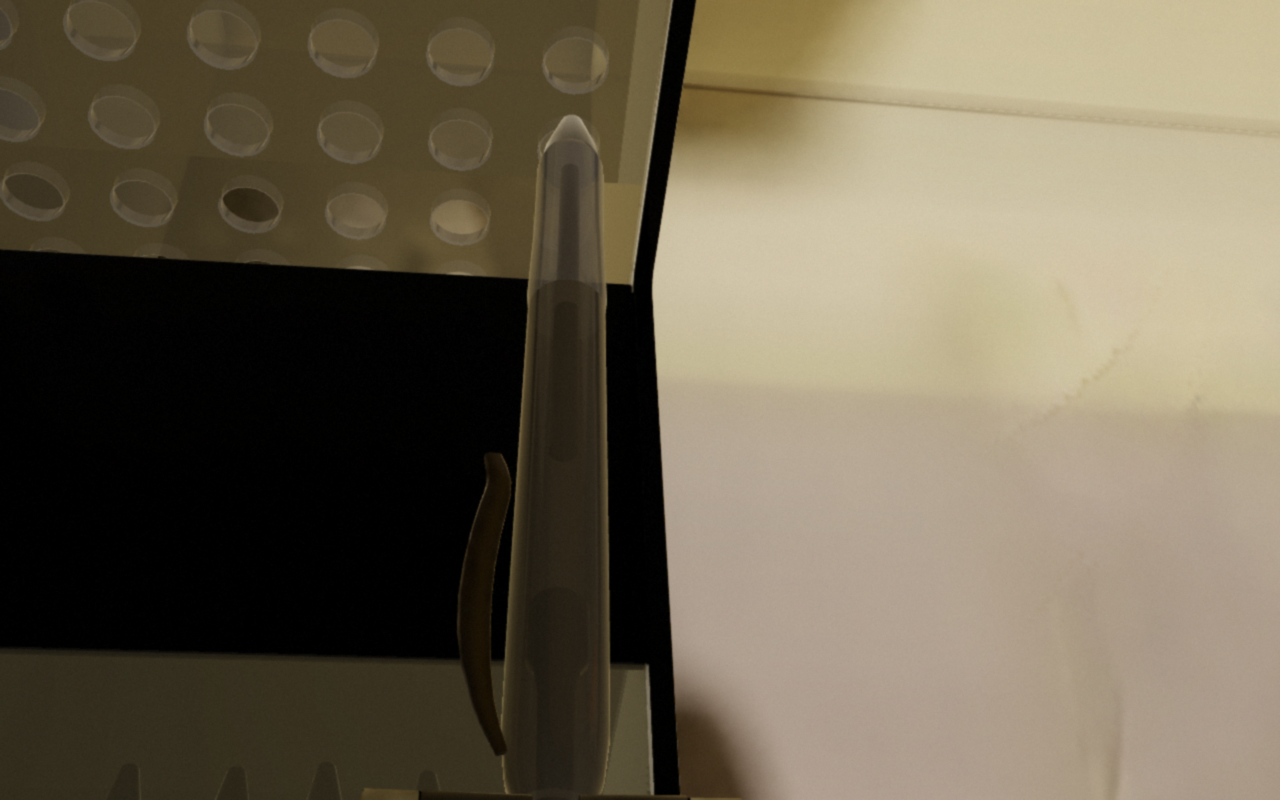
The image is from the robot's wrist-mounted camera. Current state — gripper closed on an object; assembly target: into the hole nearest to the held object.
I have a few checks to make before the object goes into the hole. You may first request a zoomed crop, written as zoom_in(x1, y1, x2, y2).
zoom_in(410, 0, 700, 290)
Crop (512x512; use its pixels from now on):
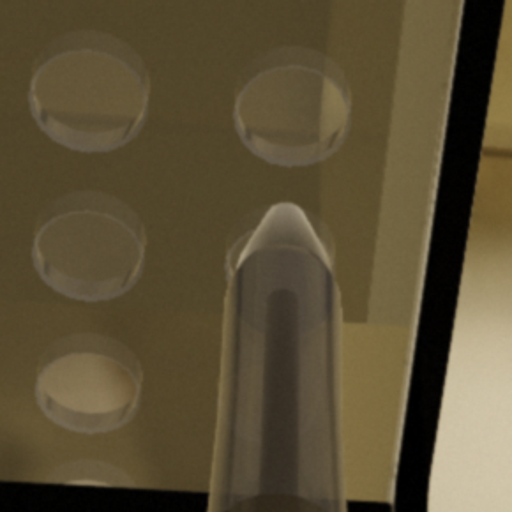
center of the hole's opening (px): (292, 116)
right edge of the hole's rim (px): (347, 118)
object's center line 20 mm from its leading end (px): (282, 320)
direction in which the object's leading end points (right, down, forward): [-0.03, -0.64, 0.77]
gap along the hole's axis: 16.2 mm
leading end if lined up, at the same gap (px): (291, 216)
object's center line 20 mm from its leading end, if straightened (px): (283, 352)
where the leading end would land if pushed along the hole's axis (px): (287, 115)

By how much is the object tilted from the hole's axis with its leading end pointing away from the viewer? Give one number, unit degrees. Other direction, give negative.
10

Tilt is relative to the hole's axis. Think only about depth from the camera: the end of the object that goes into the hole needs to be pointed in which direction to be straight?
Toward the camera
